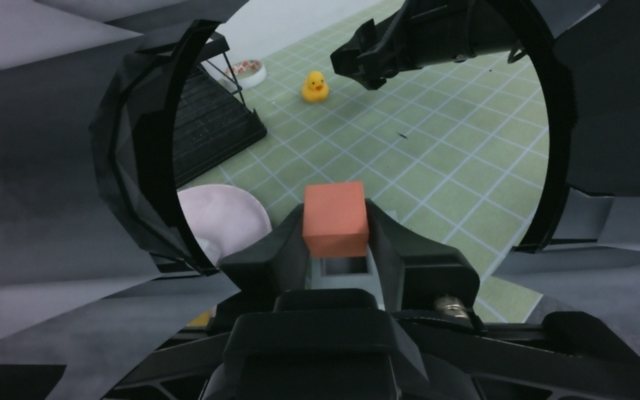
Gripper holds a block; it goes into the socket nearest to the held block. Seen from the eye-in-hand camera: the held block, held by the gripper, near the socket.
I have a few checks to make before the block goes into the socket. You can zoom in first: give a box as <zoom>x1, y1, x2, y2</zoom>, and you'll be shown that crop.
<zoom>300, 200, 400, 300</zoom>
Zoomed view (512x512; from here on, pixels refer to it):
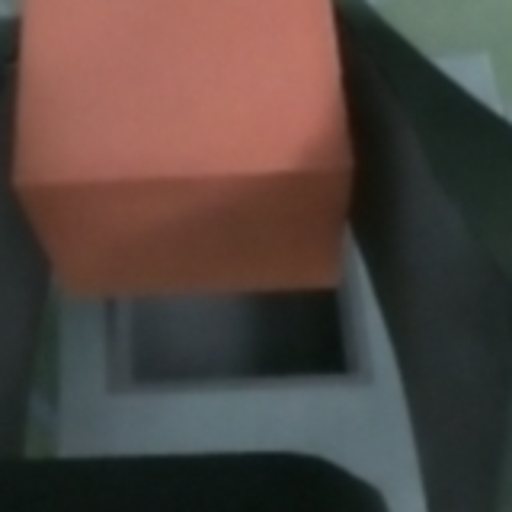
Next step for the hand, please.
Tilt the block's back end 2.0° toward the viewer, pivoting on its leading end. Shift the block 3.2 mm to the right and 3.8 mm toward the viewer. Then guide it straight in.
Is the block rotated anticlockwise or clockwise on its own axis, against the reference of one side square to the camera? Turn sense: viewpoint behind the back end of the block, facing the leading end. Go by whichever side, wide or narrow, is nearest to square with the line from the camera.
clockwise
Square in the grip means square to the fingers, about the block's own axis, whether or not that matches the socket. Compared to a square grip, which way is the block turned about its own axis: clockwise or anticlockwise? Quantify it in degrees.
0.1° clockwise
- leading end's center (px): (194, 170)
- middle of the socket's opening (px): (228, 261)
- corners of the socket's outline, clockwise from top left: (114, 164), (330, 151), (360, 373), (117, 383)
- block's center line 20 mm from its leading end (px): (183, 99)
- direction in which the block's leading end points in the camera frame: [0.14, 0.57, 0.81]
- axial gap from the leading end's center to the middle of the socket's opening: 27.6 mm
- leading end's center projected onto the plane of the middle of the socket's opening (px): (205, 240)
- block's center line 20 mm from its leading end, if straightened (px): (183, 104)
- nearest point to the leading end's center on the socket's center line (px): (221, 193)
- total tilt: 2.1°
